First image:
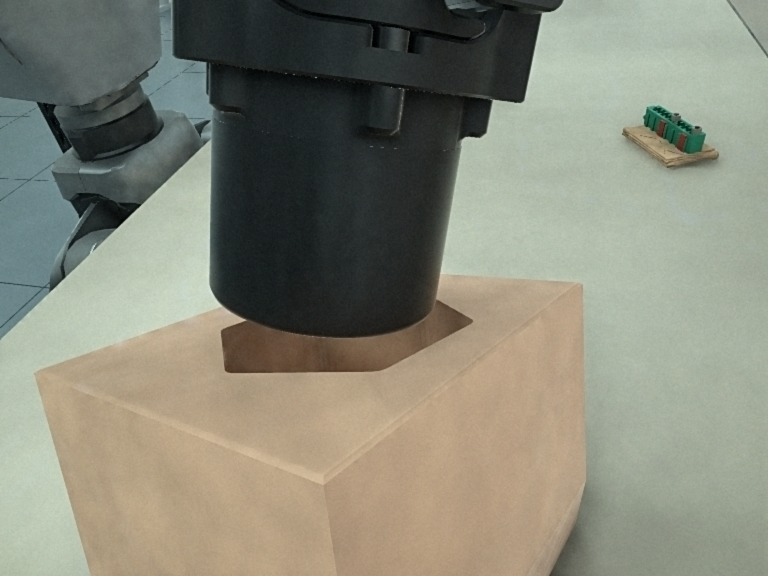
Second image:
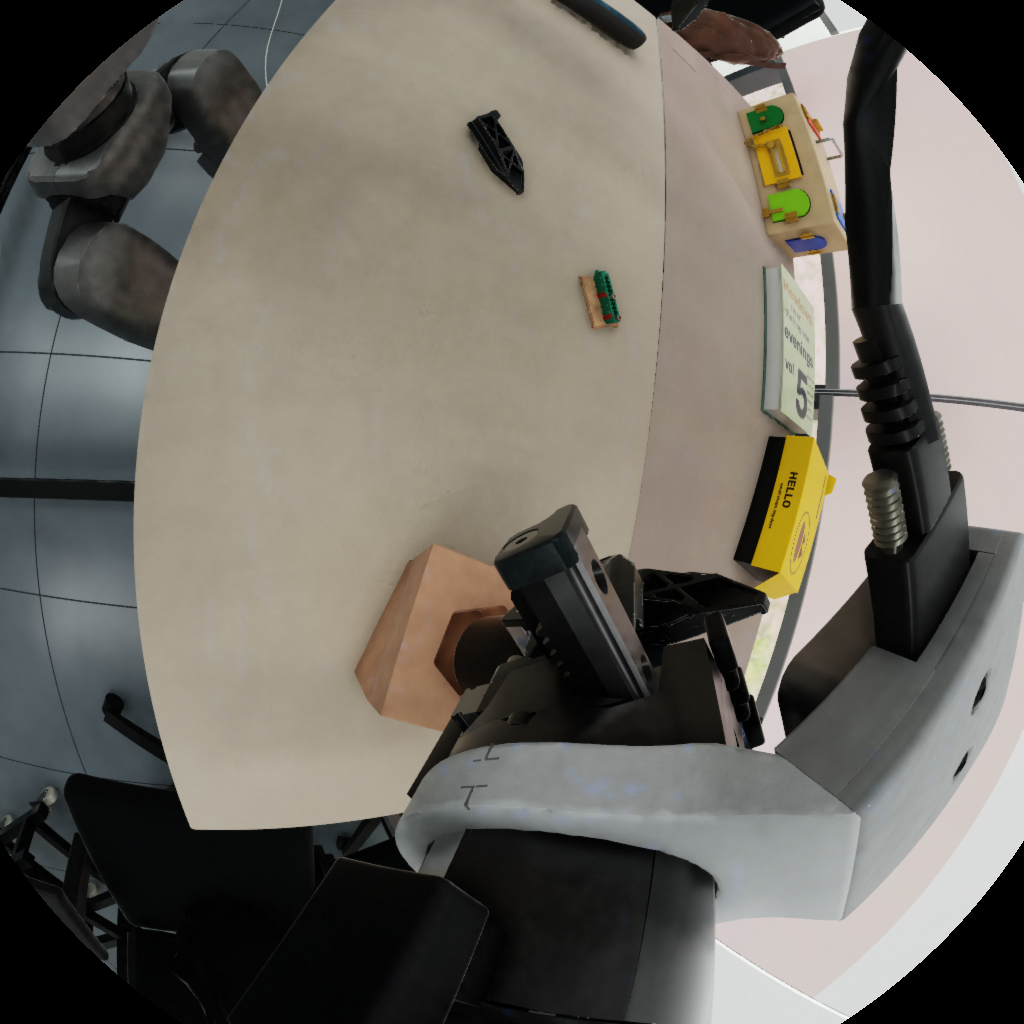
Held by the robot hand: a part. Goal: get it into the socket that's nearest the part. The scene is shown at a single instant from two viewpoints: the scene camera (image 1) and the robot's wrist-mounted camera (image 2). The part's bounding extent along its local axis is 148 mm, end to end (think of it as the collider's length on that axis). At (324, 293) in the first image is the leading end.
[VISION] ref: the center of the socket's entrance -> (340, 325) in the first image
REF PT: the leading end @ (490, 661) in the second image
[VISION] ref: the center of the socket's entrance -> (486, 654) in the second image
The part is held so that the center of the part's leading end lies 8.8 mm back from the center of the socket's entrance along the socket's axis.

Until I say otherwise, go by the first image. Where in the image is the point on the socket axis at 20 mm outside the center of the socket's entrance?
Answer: (329, 240)
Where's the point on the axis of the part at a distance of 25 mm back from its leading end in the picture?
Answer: (335, 181)
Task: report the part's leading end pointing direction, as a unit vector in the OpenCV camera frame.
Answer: [-0.12, 0.93, 0.35]
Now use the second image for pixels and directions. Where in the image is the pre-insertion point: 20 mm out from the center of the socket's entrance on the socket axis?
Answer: (501, 655)
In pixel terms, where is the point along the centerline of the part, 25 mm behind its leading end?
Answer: (521, 663)
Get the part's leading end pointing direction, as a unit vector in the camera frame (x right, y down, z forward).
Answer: [-0.65, 0.23, 0.72]
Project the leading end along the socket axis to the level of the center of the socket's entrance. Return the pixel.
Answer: (484, 660)
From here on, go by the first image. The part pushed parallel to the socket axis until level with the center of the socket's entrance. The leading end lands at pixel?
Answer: (329, 330)
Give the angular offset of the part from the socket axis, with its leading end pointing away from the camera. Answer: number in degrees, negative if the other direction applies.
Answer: 8
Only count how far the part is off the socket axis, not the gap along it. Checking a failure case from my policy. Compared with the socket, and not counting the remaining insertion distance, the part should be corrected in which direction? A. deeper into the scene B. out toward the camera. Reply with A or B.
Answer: A
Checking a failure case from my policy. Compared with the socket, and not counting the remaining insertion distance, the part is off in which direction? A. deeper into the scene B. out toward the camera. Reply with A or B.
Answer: B
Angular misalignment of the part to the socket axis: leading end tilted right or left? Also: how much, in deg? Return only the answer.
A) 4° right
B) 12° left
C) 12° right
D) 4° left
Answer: B
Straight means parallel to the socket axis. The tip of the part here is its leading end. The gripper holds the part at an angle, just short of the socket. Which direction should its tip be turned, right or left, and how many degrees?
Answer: Right, 12 degrees
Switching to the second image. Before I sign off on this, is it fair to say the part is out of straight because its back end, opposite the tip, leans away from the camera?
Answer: Yes
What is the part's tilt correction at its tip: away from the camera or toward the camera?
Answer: The tip needs 14° away from the camera.
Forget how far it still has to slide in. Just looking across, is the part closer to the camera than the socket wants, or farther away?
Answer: closer
